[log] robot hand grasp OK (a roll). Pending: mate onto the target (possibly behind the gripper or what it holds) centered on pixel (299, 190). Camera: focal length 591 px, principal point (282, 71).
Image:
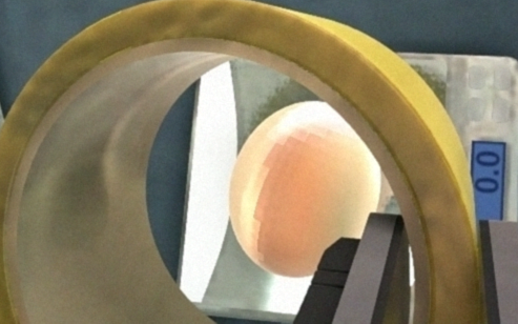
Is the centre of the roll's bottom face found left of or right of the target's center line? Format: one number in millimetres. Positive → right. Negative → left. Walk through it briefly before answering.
Leading end at (277, 200), target at (299, 190)
Gap along the axis ≈ 16.1 mm
Pushed straight on, it lands at (284, 195)
Its miss has a component of 15.0 px left
Scale that way ≈ 3.33 px/mm
Offset = 15.0 / 3.33 = 4.5 mm
Final answer: -4.5
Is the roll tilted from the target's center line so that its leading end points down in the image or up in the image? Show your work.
Leading end at (277, 200)
50 mm back along its center line: (199, 263)
If it were straight, that would be at (245, 227)
The difference has a component of 38.7 px down in the image
At about 5.41 px/mm, that's 38.7 / 5.41 = 7.2 mm
Its back end leans asin(7.2 / 50) = 8° that way, so its leading end points up in the image
Final answer: Up
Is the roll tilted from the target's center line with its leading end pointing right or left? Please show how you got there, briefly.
Leading end at (277, 200)
50 mm back along its center line: (199, 263)
If it were straight, that would be at (245, 227)
The difference has a component of 47.4 px left
At about 5.16 px/mm, that's 47.4 / 5.16 = 9.2 mm
Its back end leans asin(9.2 / 50) = 11° that way, so its leading end points right
Final answer: Right
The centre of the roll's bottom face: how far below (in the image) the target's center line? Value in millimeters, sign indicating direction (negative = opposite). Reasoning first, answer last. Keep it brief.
Leading end at (277, 200), target at (299, 190)
Gap along the axis ≈ 16.1 mm
Pushed straight on, it lands at (284, 195)
Its miss has a component of 4.9 px down in the image
Scale that way ≈ 3.41 px/mm
Offset = 4.9 / 3.41 = 1.4 mm
Final answer: 1.4
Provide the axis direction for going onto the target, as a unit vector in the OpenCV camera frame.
[0.11, 0.12, 0.99]
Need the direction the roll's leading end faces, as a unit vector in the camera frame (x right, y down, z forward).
[0.29, -0.03, 0.96]
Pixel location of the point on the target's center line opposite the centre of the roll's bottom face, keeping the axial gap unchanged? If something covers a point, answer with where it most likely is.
(294, 195)
